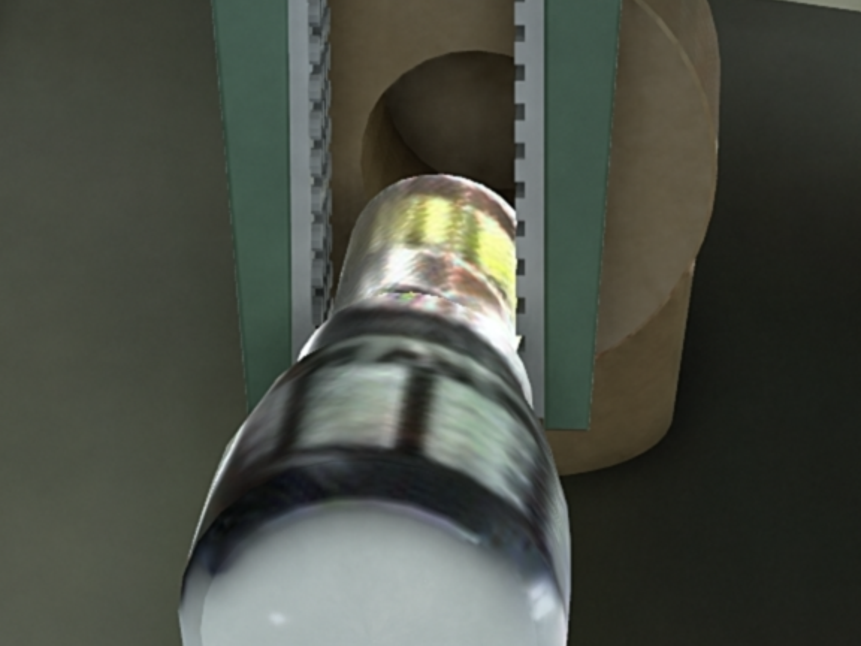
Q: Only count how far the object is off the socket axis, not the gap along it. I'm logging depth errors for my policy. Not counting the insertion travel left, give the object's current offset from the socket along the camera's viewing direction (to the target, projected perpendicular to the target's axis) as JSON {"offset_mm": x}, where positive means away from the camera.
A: {"offset_mm": 8.1}
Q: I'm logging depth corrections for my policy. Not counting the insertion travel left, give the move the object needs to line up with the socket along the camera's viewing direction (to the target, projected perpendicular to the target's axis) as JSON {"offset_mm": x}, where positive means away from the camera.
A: {"offset_mm": -8.1}
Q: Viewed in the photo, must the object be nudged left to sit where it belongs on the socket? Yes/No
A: No
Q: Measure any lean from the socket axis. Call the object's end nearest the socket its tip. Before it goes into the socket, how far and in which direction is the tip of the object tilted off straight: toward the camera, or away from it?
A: 8° toward the camera
